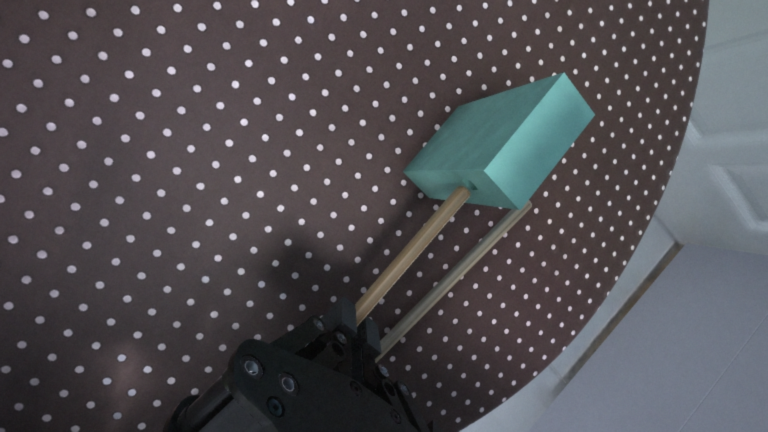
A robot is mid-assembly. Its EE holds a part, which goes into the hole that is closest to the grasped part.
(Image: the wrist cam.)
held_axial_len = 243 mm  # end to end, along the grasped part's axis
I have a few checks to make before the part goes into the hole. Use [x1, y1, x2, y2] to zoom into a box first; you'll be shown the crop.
[410, 140, 510, 240]
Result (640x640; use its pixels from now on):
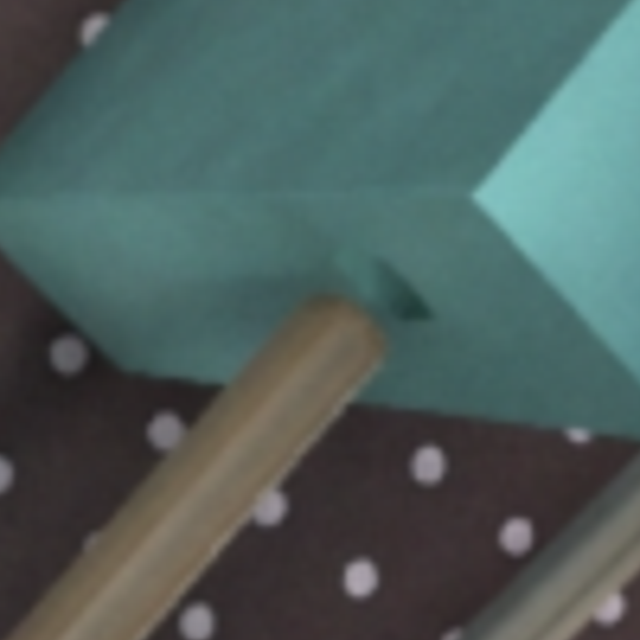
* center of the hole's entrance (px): (381, 284)
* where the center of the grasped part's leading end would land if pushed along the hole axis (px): (375, 291)
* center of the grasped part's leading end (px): (357, 312)
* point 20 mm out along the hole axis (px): (191, 518)
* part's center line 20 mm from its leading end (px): (159, 541)
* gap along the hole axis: 1.9 mm
